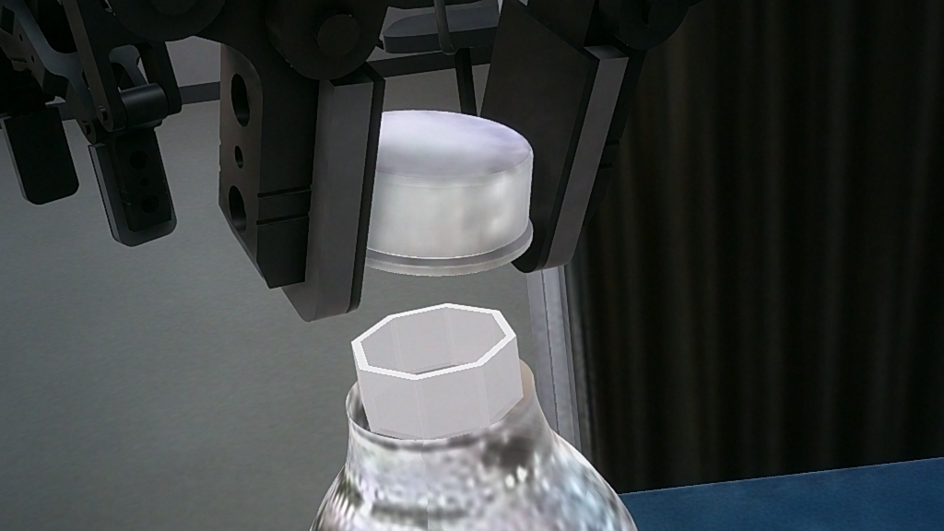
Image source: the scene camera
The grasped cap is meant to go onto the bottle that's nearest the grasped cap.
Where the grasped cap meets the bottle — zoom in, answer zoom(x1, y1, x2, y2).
zoom(200, 80, 550, 430)
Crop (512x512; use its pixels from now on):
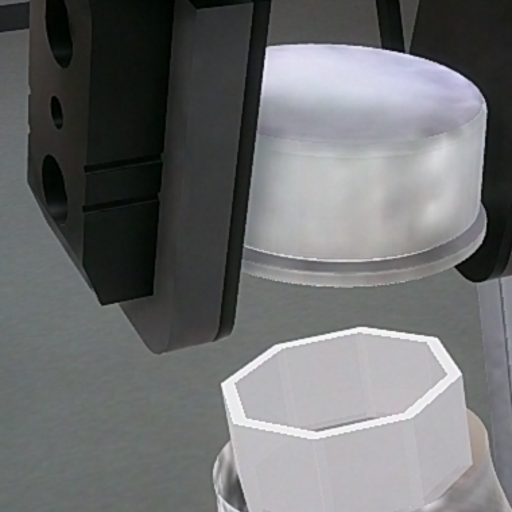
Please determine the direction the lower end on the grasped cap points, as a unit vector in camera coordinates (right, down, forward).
[-0.06, 0.90, 0.43]
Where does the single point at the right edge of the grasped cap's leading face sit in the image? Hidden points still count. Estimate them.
x=483, y=220
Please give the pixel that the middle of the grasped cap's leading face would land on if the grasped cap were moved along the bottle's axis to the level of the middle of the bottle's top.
x=354, y=372
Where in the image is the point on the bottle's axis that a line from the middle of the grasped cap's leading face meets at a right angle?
x=315, y=223
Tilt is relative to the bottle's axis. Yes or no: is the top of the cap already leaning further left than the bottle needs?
no
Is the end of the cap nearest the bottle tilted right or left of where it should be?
left
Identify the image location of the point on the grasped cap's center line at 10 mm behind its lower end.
x=334, y=125
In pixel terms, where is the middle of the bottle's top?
x=339, y=378
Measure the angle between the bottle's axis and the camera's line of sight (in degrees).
64
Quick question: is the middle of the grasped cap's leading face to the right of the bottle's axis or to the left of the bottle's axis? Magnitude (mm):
2 mm right
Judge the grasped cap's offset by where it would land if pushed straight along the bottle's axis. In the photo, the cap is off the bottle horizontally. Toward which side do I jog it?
The left side
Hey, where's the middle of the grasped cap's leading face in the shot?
x=330, y=218
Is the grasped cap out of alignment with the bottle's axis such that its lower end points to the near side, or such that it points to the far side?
far side
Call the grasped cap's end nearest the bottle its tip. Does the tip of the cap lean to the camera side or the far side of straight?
It leans to the far side, by 5°.
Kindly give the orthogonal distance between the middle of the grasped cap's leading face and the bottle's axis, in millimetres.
2
